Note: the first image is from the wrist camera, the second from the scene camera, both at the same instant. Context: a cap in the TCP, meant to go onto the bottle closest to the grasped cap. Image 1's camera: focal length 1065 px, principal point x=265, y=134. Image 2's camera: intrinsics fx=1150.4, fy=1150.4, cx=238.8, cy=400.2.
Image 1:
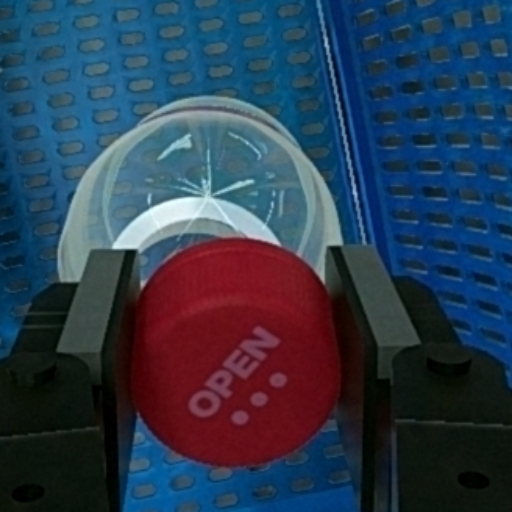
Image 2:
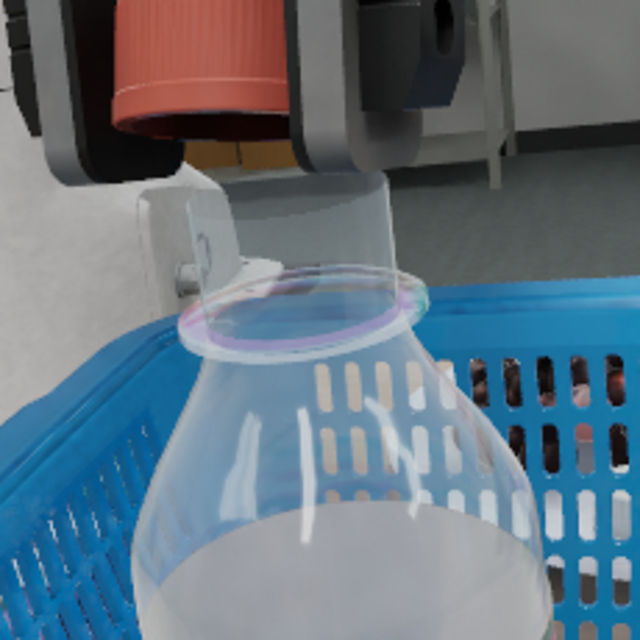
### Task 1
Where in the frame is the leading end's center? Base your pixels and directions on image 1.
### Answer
x=234, y=325

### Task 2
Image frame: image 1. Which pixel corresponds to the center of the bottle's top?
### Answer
x=197, y=293

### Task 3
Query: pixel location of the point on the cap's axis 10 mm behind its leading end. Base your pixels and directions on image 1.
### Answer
x=235, y=365

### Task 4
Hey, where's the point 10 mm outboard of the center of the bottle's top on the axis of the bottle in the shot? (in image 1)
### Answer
x=195, y=307

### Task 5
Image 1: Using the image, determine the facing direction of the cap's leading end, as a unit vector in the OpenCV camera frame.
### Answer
[-0.05, -0.39, 0.92]

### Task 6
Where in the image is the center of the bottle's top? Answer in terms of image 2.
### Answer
x=301, y=304

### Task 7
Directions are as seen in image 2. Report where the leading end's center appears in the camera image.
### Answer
x=232, y=127

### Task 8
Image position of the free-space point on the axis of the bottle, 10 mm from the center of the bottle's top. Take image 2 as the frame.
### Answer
x=290, y=228

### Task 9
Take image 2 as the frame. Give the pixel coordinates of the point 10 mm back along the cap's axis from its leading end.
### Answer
x=232, y=43

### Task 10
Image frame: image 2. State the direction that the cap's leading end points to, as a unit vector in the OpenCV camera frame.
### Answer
[-0.01, 1.00, 0.10]

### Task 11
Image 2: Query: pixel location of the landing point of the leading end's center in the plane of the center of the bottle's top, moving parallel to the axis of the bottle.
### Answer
x=259, y=303

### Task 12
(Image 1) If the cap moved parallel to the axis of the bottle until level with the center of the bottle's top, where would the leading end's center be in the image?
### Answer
x=233, y=292

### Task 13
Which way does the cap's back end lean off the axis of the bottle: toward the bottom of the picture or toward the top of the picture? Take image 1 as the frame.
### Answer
Down
